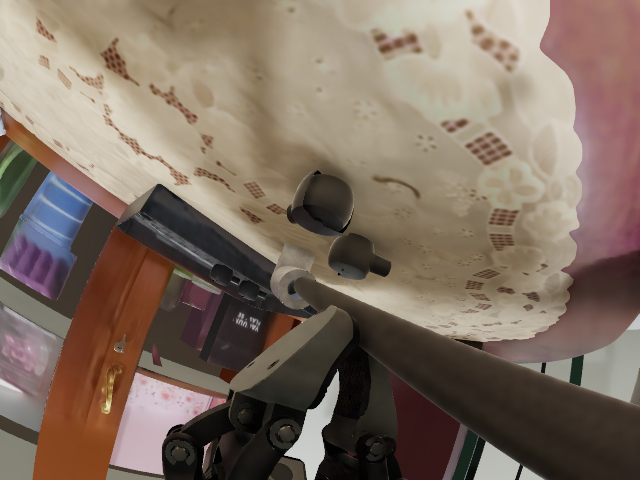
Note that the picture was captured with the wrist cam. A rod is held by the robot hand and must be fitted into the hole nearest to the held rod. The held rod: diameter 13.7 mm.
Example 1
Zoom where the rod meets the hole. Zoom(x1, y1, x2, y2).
zoom(240, 240, 340, 340)
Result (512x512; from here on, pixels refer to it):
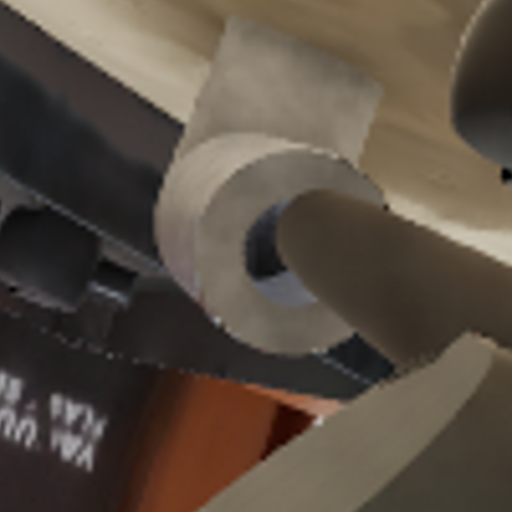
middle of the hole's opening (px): (296, 252)
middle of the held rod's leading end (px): (321, 235)
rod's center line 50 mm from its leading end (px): (412, 293)
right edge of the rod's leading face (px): (367, 234)
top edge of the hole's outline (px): (296, 198)
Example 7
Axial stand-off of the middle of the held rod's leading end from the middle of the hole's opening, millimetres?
Can't tell exactly from this far: roughly 10 to 34 mm. A closer look would help.
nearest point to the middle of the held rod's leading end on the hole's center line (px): (345, 279)
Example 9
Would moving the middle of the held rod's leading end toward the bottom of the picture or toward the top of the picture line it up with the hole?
down
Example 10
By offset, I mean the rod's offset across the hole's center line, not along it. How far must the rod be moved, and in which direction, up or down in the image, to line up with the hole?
6 mm down
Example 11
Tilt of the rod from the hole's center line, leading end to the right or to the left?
right
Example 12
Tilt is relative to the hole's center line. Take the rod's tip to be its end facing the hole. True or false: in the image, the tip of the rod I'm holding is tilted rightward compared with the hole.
True
